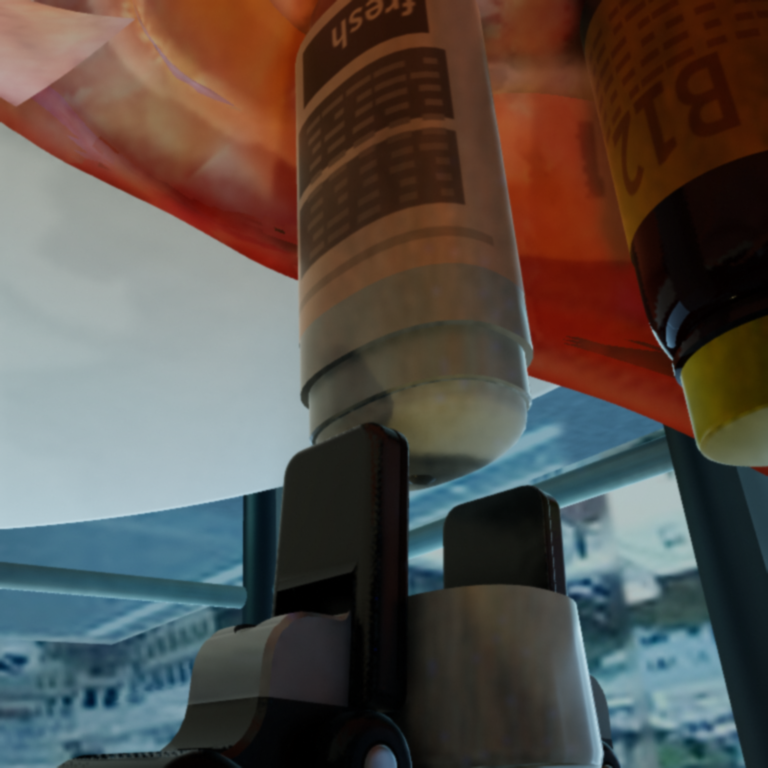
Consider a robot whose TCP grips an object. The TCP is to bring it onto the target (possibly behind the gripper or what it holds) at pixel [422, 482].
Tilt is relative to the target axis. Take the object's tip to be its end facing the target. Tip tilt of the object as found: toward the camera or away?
As found, the tip is tilted 5° away from the camera.

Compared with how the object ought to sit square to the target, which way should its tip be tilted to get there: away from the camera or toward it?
Toward it

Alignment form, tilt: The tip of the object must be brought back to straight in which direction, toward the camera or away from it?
The tip must be brought back 5° toward the camera.

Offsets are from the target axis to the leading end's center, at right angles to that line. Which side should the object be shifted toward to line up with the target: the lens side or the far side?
the far side

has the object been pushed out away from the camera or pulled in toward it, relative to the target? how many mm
pulled in toward the camera, 3.7 mm

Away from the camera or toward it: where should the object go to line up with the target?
Away from it
